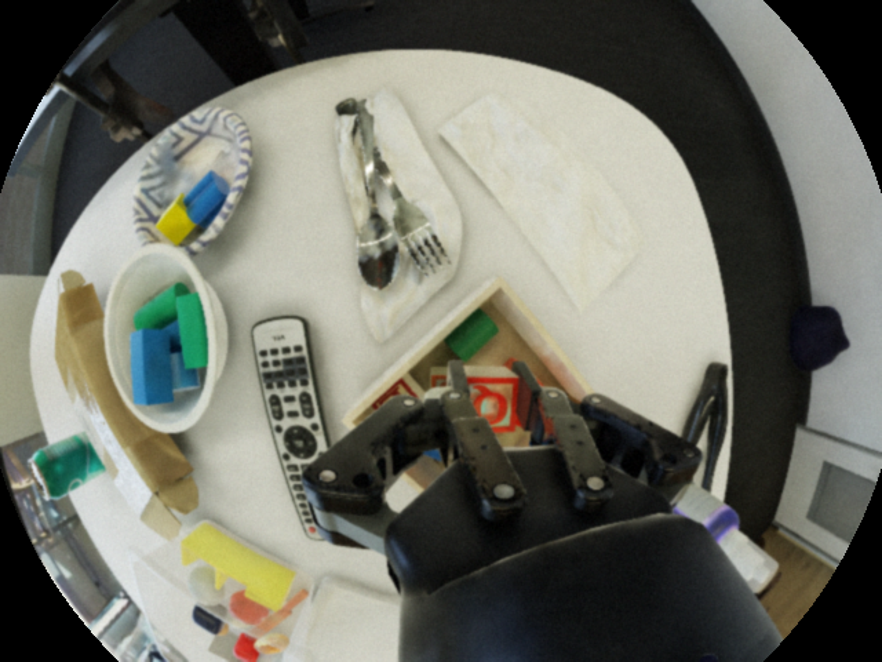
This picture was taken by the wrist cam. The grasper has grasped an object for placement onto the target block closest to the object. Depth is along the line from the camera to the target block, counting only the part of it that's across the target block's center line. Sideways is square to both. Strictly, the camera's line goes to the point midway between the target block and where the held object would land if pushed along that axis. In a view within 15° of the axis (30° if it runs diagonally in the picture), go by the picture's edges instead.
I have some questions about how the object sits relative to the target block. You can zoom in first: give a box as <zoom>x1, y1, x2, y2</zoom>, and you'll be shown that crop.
<zoom>390, 300, 550, 460</zoom>
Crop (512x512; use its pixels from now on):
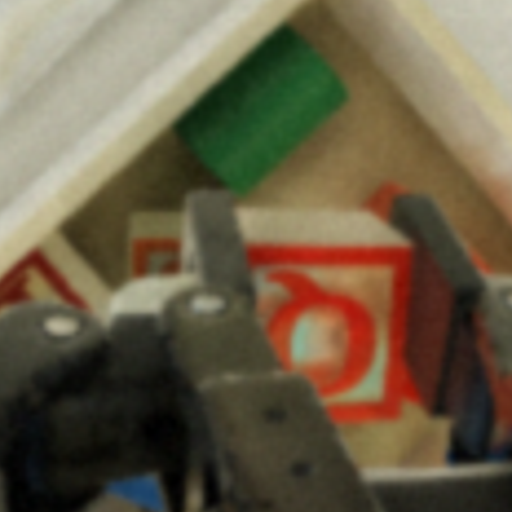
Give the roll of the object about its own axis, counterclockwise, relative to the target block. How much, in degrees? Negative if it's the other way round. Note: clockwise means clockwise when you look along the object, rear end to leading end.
0
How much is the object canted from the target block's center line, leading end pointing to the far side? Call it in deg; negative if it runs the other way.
0
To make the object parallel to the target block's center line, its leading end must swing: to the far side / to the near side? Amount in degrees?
0°
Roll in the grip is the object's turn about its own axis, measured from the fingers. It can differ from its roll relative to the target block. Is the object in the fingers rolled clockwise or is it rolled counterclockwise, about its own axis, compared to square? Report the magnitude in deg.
0°
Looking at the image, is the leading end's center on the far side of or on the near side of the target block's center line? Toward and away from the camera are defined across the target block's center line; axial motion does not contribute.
near side
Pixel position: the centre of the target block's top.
(198, 303)
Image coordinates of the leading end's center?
(287, 288)
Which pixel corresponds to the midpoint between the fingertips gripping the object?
(306, 241)
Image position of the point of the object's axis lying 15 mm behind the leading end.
(302, 311)
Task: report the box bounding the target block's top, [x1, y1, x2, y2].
[128, 235, 269, 367]
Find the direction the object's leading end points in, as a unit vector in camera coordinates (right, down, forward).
[-0.05, -0.07, 1.00]
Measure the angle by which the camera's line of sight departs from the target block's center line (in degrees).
17
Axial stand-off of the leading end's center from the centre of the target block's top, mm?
Unclear at this size: roughly 30 to 53 mm. A closer look would settle it.
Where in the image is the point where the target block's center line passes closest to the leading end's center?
(214, 353)
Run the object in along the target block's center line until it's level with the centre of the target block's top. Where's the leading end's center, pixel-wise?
(260, 248)
